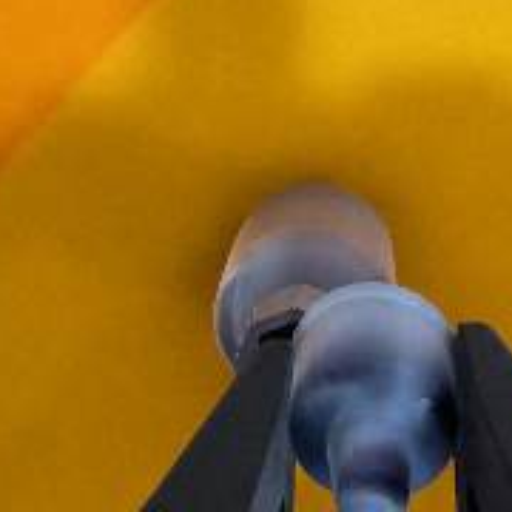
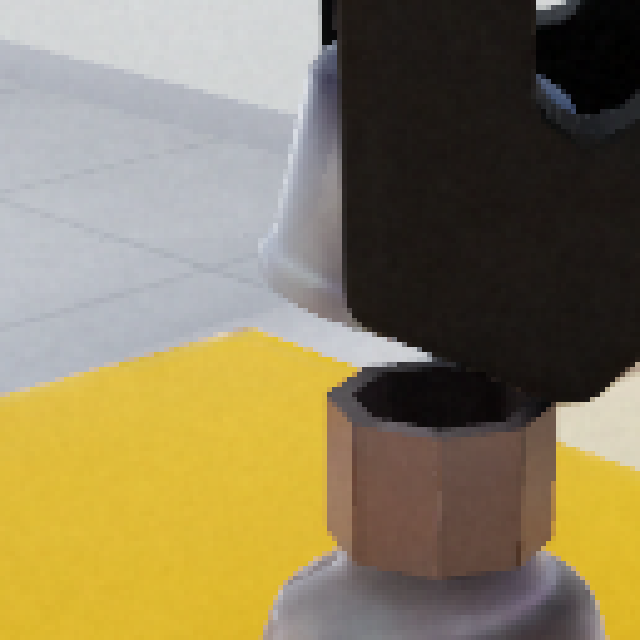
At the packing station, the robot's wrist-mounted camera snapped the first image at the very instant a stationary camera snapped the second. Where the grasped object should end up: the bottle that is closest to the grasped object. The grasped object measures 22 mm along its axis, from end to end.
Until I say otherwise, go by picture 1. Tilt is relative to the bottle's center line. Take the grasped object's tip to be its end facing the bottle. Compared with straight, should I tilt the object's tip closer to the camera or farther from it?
Farther from the camera.

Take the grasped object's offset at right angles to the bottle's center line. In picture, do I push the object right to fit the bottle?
No

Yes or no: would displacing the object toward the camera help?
No

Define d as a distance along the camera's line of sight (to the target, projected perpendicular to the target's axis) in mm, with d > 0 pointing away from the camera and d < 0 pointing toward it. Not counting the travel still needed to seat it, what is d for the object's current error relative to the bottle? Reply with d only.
-3.6

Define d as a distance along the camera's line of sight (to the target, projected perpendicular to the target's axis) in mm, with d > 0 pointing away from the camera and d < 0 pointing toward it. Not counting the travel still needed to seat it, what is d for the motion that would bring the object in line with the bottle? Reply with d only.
3.6
